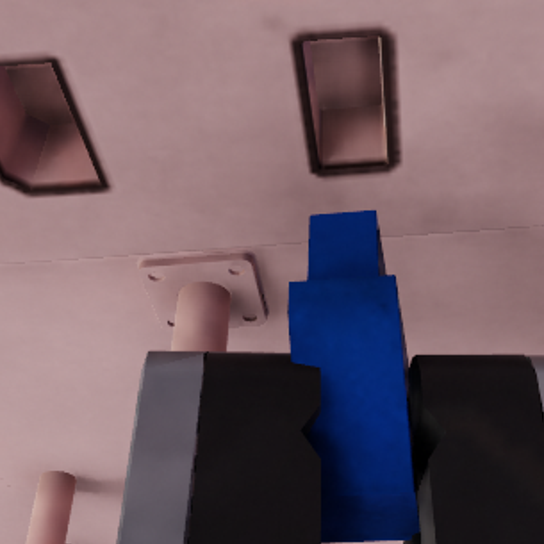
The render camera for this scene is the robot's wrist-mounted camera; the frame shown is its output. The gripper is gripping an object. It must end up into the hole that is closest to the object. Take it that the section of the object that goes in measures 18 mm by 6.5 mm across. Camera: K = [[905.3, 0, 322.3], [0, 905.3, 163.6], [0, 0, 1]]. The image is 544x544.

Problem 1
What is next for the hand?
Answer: Turn the object 3 degrees clockwise, as seen from its rear end. Move the object 3.0 mm towards the camera. Then push it straight in.
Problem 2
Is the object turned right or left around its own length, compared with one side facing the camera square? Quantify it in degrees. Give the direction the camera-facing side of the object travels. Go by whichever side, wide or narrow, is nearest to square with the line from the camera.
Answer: 6 degrees left
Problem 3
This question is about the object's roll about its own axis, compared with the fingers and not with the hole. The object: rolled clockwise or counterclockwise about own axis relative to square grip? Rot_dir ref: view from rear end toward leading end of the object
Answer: Counterclockwise
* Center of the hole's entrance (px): x=347, y=108
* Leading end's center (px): x=353, y=268
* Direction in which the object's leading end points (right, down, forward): [0.00, -0.72, 0.69]
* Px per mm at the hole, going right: 8.8
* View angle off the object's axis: 53 degrees
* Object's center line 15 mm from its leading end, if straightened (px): x=360, y=403
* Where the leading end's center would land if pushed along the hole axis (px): x=346, y=127
